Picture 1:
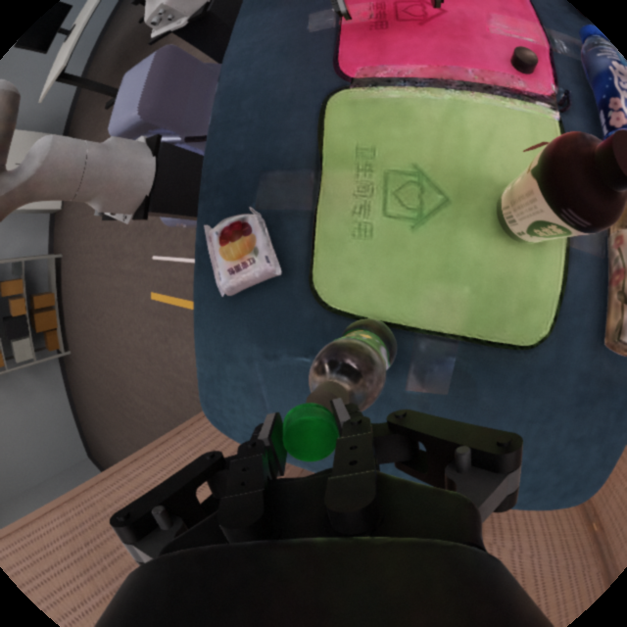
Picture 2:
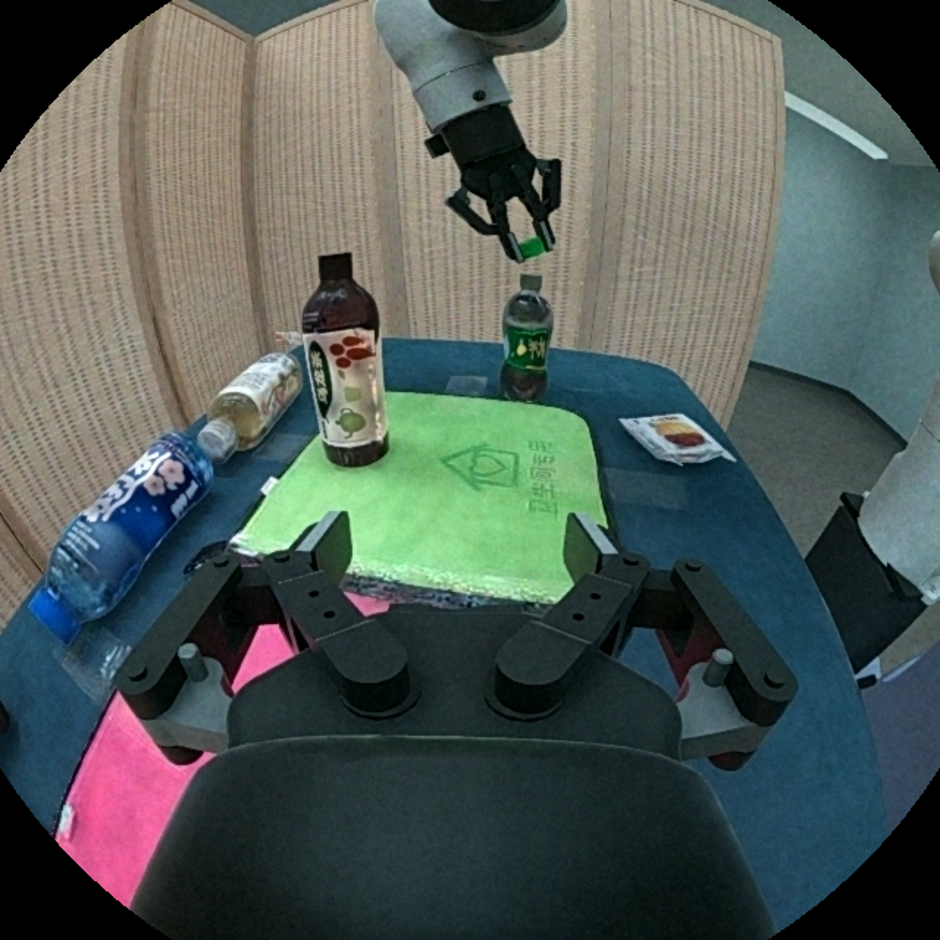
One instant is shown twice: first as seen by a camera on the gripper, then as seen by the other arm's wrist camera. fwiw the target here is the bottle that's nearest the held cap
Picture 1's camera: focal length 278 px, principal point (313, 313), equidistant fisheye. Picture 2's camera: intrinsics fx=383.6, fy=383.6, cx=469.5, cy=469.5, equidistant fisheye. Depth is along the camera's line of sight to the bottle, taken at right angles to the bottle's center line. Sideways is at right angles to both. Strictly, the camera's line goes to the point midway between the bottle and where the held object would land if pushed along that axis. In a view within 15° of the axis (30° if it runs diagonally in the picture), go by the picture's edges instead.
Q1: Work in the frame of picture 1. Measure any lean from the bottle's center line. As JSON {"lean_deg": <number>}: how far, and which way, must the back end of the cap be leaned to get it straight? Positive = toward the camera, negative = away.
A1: {"lean_deg": -17}

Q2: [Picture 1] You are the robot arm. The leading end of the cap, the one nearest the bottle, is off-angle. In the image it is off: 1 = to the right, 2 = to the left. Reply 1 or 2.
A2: 2

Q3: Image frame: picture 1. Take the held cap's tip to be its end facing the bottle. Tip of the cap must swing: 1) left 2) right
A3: 2

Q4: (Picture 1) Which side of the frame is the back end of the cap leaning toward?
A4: Right
